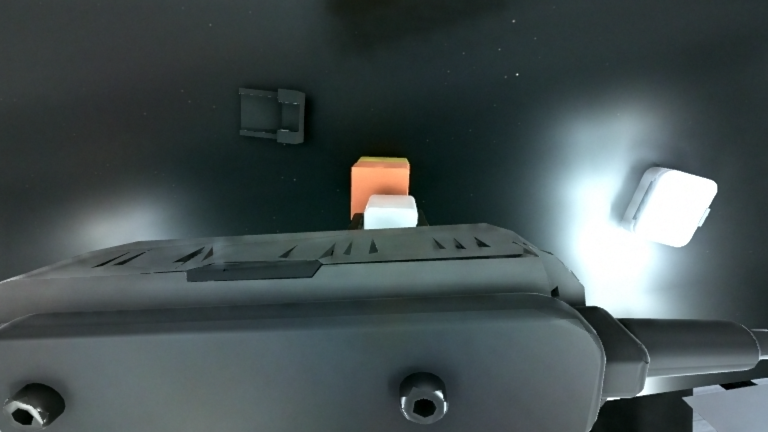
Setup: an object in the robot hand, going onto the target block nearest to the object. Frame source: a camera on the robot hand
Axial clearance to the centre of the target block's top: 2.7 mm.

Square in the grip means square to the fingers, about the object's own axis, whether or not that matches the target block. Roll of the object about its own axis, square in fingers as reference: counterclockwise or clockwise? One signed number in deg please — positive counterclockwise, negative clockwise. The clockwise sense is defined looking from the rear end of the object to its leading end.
-5
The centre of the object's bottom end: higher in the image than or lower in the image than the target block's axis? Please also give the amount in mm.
Lower, 14.0 mm
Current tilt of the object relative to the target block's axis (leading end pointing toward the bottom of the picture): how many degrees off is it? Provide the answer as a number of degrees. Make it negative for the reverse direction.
0
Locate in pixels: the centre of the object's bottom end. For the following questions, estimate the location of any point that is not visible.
(391, 221)
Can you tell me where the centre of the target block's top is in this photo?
(379, 197)
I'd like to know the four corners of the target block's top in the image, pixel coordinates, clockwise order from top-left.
(351, 166), (409, 168), (406, 226), (350, 224)
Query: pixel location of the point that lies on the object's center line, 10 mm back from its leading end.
(390, 226)
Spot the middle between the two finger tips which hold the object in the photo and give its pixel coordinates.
(390, 224)
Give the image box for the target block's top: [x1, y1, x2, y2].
[350, 166, 409, 226]
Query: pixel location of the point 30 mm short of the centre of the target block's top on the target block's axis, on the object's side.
(377, 210)
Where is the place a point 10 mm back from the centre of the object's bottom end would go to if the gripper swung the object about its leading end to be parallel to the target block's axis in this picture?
(391, 226)
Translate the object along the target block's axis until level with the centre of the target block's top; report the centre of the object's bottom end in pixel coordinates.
(391, 220)
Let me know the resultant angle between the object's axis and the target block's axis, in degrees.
1 degree
